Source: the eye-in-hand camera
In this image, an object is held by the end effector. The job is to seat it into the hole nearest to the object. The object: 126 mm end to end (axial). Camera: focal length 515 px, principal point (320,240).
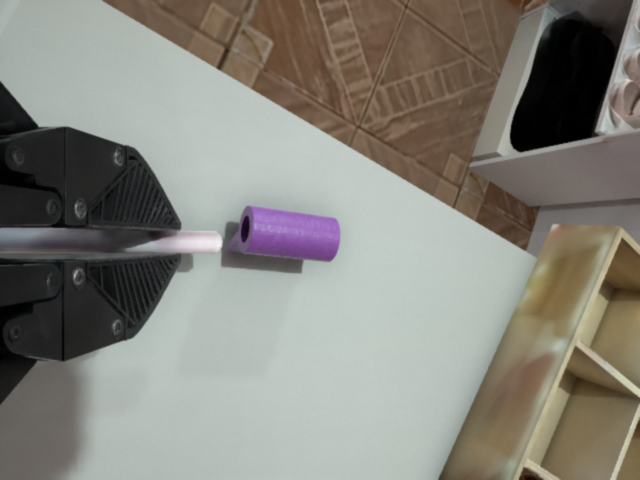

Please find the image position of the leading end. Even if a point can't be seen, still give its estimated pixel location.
(220,242)
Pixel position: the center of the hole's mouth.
(245,229)
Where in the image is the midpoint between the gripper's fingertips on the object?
(147,241)
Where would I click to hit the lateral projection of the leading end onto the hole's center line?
(216,225)
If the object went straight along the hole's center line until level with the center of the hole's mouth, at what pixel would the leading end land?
(251,245)
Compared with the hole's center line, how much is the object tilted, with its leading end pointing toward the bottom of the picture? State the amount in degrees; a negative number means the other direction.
-6
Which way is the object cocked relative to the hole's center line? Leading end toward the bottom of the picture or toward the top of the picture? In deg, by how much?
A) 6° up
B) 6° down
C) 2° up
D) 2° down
A
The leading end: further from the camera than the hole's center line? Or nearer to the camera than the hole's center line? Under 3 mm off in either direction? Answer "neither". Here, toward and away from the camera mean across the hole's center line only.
Nearer
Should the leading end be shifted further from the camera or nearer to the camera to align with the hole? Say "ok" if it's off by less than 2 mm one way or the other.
Further
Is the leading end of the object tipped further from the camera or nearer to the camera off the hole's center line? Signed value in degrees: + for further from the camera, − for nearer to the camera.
0
